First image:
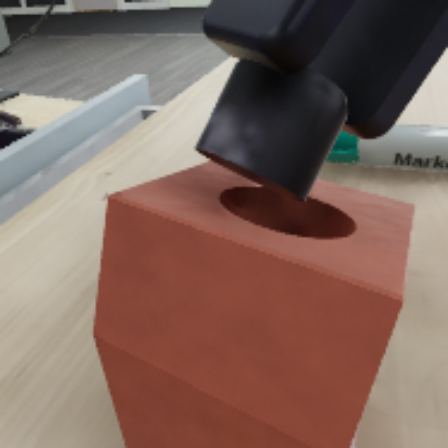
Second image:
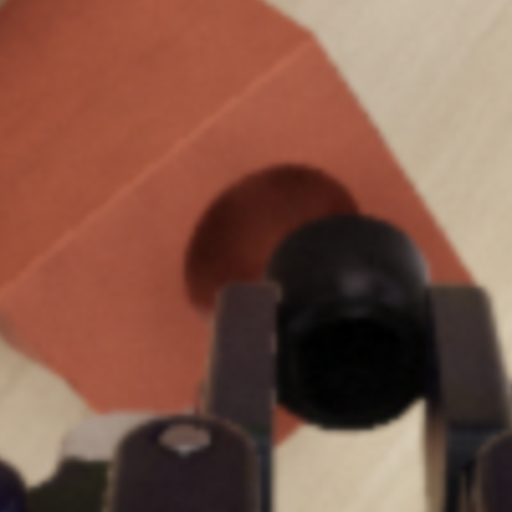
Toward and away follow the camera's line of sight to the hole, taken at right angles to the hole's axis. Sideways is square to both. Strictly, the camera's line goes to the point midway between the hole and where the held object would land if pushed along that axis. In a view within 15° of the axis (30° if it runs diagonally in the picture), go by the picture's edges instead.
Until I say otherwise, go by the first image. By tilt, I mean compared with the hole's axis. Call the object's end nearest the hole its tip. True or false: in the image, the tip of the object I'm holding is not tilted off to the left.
False

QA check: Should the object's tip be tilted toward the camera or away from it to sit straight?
The tip should be tilted 19° away from the camera.

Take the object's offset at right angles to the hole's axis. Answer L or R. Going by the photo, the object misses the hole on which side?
L

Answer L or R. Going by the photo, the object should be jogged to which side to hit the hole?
R

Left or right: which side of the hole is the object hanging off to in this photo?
left

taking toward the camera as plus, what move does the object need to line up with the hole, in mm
-2.2 mm

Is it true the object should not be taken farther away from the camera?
No
